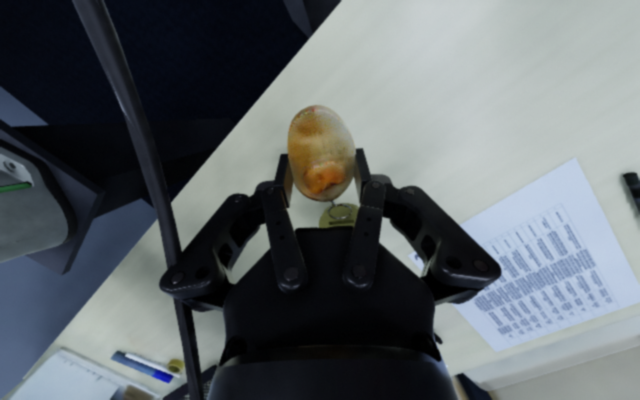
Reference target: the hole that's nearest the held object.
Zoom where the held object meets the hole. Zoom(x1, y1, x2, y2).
zoom(300, 150, 400, 250)
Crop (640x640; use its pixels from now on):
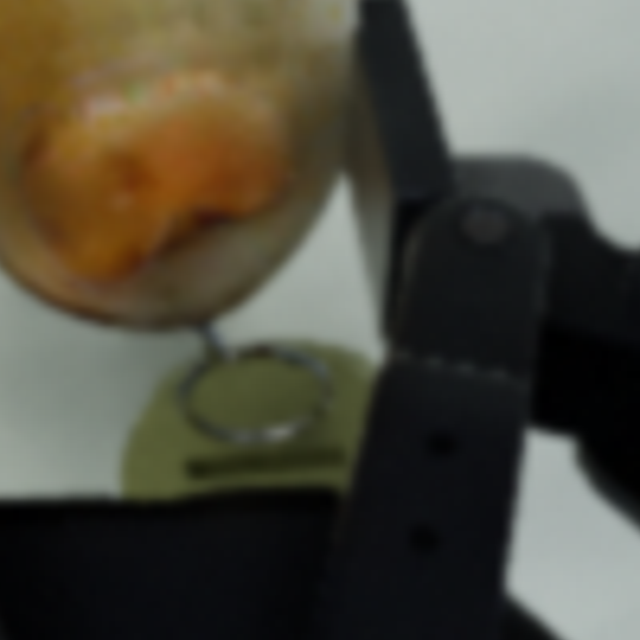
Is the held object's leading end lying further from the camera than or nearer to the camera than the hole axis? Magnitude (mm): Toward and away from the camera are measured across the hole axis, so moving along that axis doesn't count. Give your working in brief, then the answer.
Leading end at (261, 439), hole at (264, 463)
Gap along the axis ≈ 3.9 mm
Pushed straight in, it lands at (262, 451)
Its miss has a component of 11.6 px further from the camera
Scale that way ≈ 4.94 px/mm
Offset = 11.6 / 4.94 = 2.3 mm
Final answer: 2.3 mm further
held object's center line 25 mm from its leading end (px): (249, 352)
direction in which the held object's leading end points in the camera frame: [0.15, 0.62, 0.77]
